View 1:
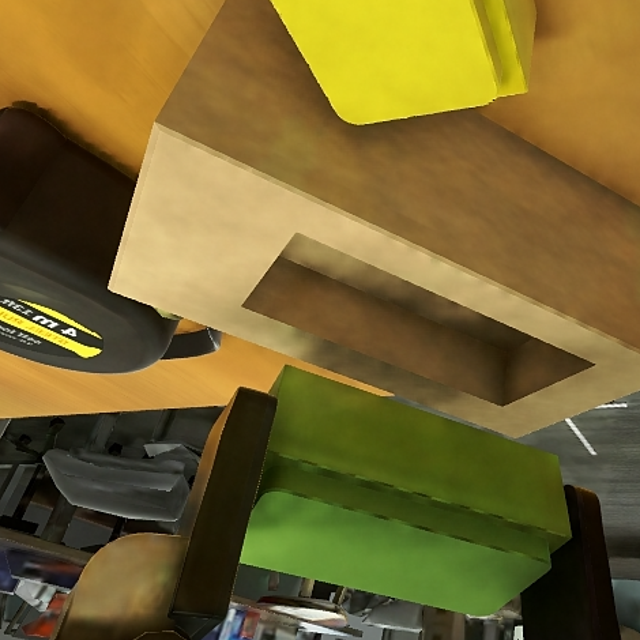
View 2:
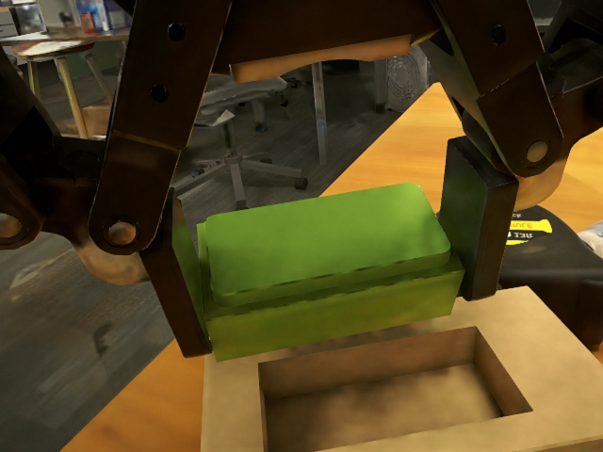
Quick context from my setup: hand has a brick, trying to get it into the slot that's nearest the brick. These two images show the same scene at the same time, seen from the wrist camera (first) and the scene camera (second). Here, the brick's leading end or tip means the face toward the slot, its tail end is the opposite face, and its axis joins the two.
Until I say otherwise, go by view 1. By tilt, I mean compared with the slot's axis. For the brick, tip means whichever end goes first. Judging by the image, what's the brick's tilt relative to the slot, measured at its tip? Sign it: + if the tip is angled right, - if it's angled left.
-7°
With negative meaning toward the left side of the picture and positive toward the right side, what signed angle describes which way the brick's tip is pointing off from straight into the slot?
-7°
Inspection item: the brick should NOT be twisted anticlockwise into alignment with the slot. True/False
True
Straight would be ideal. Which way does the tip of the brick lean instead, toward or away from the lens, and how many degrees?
Away from the lens, 18°
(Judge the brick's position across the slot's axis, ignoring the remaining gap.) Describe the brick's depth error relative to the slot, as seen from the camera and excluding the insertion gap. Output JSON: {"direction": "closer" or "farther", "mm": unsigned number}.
{"direction": "farther", "mm": 25}
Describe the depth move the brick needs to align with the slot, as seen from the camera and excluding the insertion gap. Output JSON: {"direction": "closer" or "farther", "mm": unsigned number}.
{"direction": "closer", "mm": 25}
